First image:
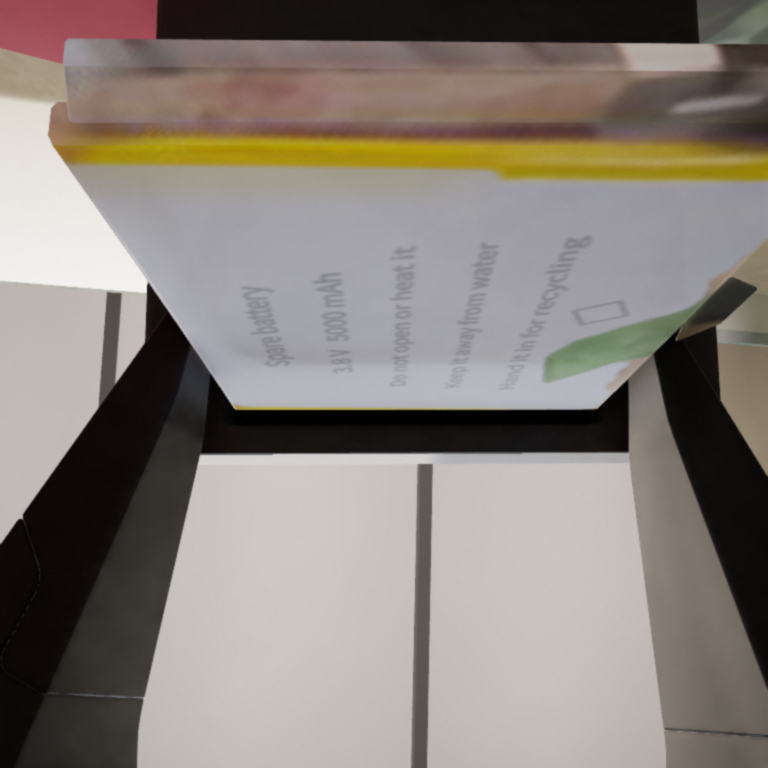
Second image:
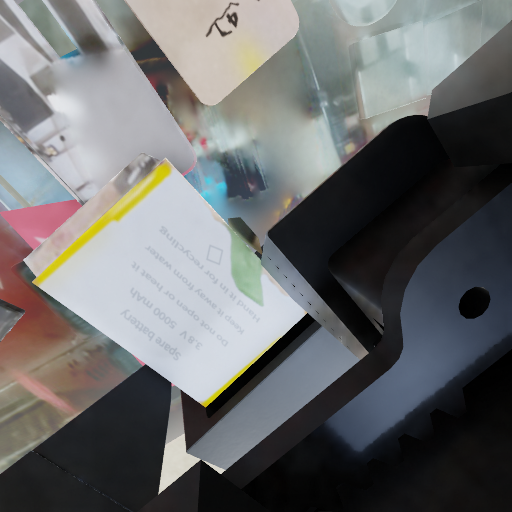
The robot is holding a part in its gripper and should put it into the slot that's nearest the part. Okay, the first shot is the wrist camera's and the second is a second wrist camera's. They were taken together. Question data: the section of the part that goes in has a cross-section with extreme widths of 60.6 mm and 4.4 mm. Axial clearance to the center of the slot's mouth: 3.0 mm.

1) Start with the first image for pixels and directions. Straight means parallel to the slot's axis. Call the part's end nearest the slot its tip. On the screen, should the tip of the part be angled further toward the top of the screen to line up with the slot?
Yes
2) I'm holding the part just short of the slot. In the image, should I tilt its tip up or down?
Up
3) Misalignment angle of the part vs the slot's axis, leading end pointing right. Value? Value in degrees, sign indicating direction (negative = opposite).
0
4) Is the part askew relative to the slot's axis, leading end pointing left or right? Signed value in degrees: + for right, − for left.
0
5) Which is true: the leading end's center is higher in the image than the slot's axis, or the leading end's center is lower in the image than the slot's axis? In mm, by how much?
0.4 mm lower
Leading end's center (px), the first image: (415, 399)
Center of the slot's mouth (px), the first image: (412, 399)
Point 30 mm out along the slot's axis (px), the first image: (417, 371)
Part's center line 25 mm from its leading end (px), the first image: (421, 353)
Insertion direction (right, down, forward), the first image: [0.01, 0.14, 0.99]
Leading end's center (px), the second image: (256, 358)
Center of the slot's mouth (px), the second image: (259, 361)
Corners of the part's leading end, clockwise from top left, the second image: (206, 399), (304, 311), (308, 315), (207, 407)
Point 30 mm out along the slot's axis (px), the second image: (213, 326)
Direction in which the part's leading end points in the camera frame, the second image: [0.64, 0.69, 0.35]
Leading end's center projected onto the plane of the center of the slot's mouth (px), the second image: (260, 361)
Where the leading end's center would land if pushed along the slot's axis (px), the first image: (414, 401)
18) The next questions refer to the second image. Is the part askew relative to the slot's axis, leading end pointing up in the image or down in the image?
Down
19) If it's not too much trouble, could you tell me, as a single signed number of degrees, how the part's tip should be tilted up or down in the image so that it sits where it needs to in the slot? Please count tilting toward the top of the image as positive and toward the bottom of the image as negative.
+3°
